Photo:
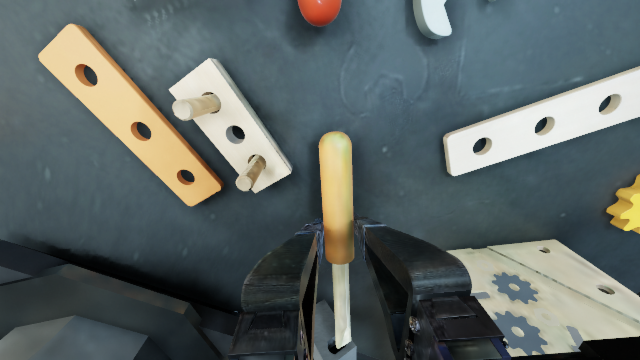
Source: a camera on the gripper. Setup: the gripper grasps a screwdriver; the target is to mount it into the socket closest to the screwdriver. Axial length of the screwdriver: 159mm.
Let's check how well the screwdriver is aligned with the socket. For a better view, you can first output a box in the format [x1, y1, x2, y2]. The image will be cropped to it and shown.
[300, 260, 400, 360]
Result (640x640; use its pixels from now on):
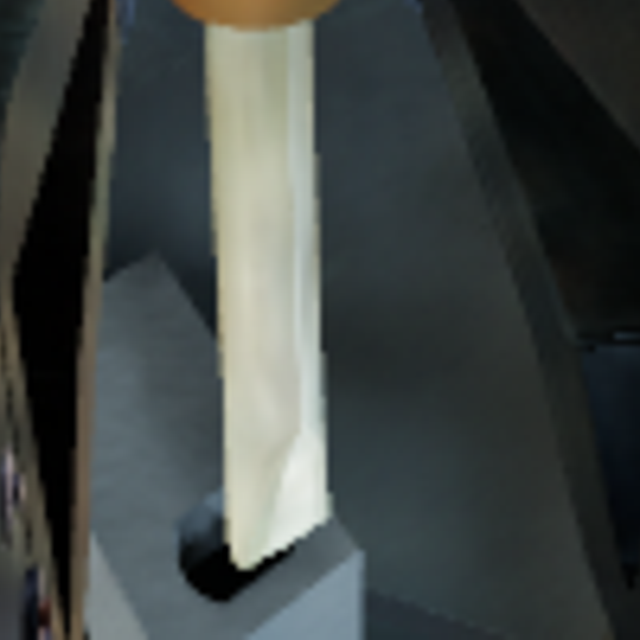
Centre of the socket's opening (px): (234, 535)
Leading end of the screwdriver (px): (279, 536)
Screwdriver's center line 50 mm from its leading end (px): (264, 183)
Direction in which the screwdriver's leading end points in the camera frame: [0.06, 0.97, 0.24]
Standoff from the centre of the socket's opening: 8 mm
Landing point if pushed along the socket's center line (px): (280, 574)
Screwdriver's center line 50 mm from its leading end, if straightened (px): (268, 261)
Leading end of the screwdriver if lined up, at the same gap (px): (231, 498)
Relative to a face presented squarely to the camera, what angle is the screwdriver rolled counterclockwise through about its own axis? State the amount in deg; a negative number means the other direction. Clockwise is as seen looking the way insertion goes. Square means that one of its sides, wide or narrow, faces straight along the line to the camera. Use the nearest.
33
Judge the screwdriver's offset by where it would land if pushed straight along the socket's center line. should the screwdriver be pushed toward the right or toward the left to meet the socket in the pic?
toward the left
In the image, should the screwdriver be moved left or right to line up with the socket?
Left
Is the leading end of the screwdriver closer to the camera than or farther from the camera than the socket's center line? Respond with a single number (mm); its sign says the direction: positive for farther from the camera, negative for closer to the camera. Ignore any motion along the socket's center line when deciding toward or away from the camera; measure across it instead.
-4
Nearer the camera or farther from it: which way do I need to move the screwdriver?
Farther from it.
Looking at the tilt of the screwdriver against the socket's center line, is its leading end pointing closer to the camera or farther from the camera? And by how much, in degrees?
Closer, 11°
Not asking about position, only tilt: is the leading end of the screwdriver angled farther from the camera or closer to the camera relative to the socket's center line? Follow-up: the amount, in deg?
Closer, 11°
